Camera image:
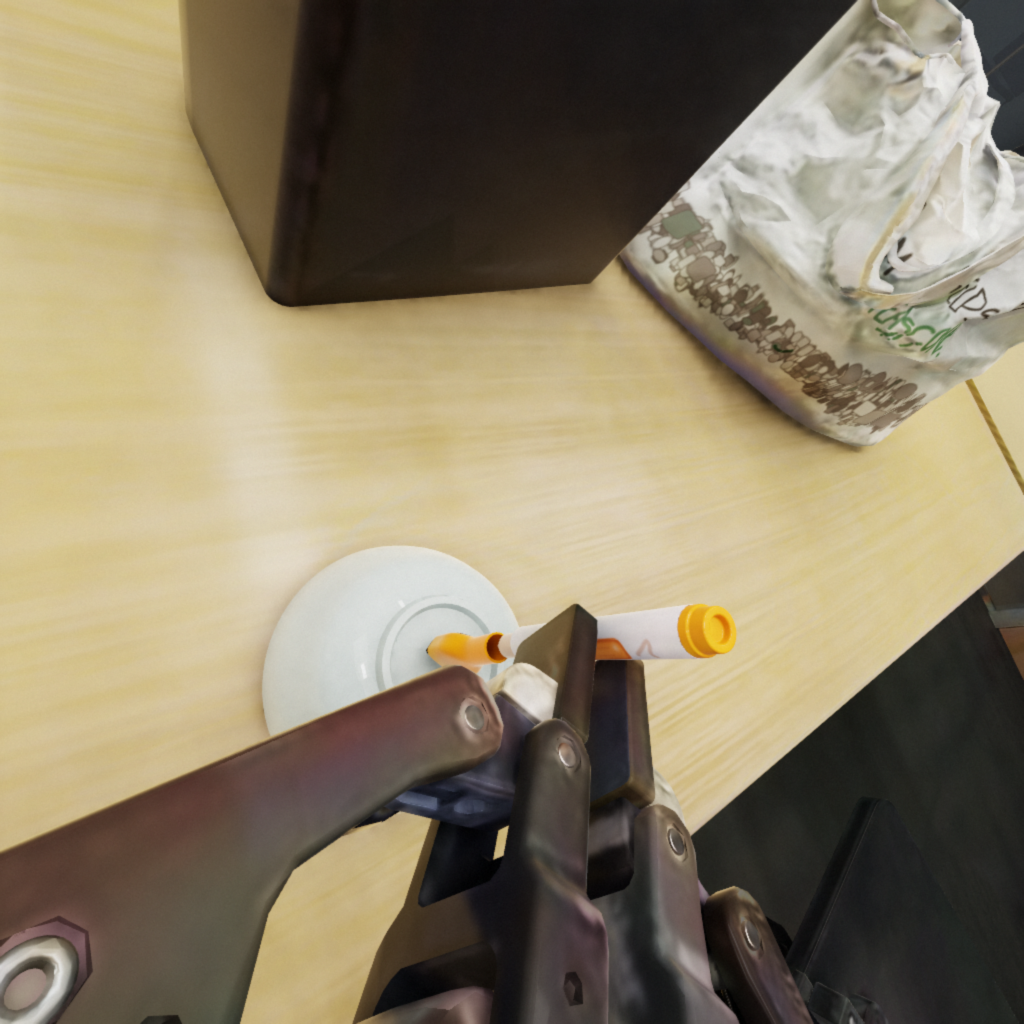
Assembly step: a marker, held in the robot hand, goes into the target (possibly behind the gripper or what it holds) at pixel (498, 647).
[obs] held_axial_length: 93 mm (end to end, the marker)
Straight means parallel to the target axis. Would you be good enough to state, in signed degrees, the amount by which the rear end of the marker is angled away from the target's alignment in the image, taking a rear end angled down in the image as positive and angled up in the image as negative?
+3°

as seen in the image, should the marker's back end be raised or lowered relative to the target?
it should be raised.

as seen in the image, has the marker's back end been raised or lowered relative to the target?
it's been lowered.

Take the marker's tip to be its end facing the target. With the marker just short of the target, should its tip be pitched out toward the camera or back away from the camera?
Out toward the camera
